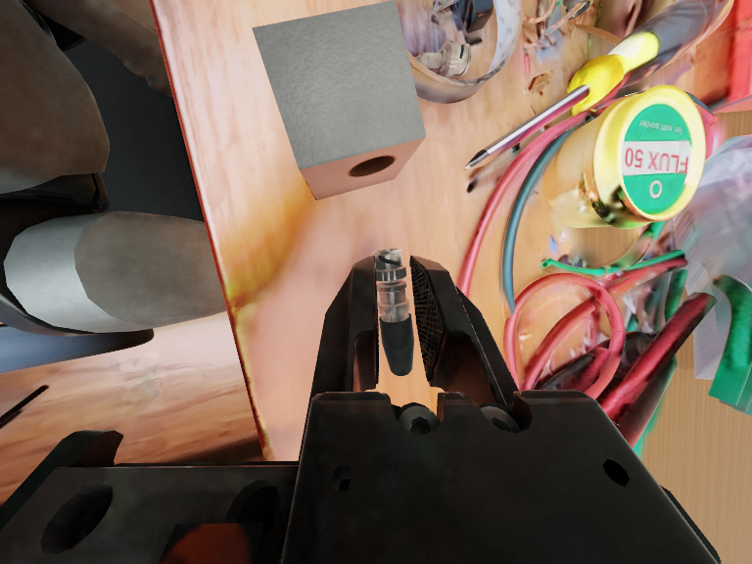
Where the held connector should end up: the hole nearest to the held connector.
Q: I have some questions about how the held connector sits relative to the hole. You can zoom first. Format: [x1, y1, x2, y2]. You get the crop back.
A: [200, 140, 510, 450]
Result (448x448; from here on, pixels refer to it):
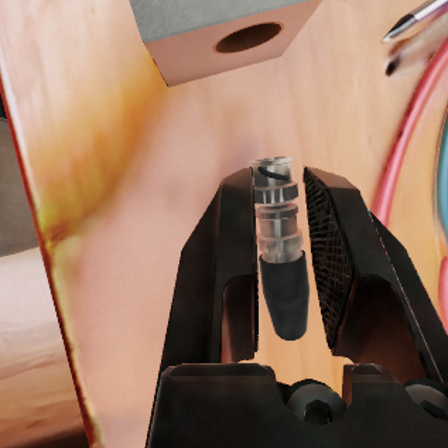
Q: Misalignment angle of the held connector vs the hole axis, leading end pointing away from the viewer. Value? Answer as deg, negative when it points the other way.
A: -1
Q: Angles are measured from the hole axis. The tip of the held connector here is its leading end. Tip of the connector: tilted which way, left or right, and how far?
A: 9° to the right
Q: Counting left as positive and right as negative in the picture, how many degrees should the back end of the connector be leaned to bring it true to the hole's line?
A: -9°
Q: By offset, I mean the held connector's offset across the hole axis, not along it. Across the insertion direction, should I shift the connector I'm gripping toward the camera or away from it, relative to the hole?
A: I should shift it away from the camera.
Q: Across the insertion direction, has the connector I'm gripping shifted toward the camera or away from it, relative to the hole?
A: It has shifted toward the camera.
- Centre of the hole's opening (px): (248, 39)
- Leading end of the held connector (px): (270, 159)
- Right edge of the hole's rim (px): (281, 28)
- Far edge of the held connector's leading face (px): (270, 157)
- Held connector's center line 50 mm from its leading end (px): (288, 308)
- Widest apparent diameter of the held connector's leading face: 43 px
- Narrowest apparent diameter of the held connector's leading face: 3 px
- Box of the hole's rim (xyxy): [215, 23, 281, 53]
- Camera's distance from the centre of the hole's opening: 10.8 cm
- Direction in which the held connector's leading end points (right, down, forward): [-0.13, -0.97, -0.20]
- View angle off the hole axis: 74°
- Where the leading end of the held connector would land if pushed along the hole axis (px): (236, 40)
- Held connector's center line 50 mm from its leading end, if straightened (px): (311, 305)
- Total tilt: 9°
